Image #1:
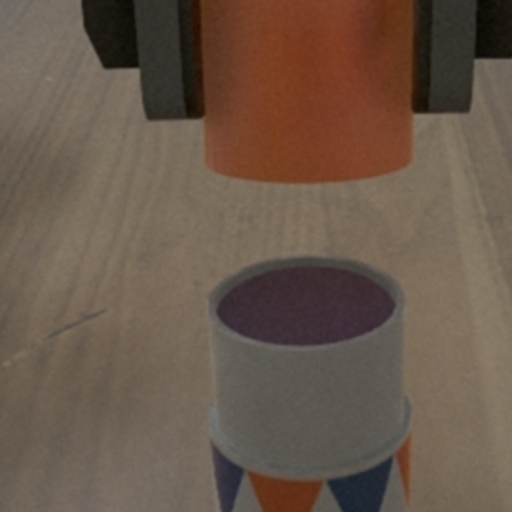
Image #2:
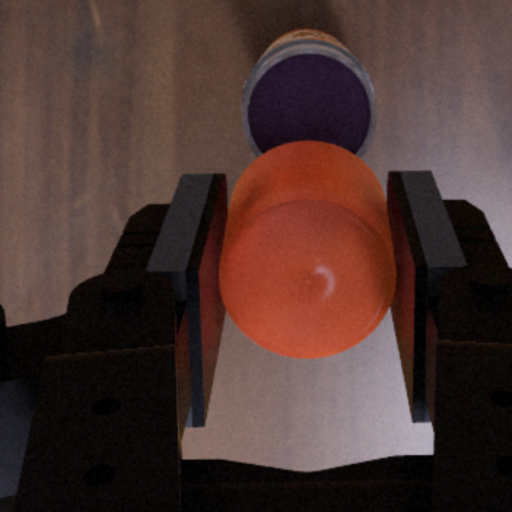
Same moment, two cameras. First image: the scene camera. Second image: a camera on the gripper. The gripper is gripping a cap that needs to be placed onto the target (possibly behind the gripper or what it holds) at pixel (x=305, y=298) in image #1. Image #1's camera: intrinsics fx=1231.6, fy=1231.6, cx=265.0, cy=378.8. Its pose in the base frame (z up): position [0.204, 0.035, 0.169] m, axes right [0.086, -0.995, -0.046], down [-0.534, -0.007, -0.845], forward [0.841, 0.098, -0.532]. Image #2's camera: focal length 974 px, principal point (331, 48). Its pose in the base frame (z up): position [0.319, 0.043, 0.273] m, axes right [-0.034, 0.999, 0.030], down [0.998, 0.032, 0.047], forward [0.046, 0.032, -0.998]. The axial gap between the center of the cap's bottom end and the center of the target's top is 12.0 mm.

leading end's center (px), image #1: (308, 159)
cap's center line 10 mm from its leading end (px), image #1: (307, 81)
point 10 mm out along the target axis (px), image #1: (303, 225)
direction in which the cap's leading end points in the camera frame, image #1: [0.02, 0.92, 0.38]
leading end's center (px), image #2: (308, 216)
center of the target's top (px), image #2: (309, 115)
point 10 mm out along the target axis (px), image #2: (309, 122)
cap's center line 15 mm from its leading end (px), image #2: (307, 253)
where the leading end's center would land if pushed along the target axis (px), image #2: (307, 201)
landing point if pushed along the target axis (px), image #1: (310, 242)

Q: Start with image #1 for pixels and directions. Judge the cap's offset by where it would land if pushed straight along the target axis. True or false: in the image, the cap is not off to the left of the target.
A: True

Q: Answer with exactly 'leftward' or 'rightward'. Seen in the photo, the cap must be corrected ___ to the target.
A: leftward

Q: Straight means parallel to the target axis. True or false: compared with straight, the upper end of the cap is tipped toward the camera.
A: False

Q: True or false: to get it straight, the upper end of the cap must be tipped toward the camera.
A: True

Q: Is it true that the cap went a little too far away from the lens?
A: Yes

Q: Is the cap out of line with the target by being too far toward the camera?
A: No

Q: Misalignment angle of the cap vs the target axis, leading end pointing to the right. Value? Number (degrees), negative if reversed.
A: -1
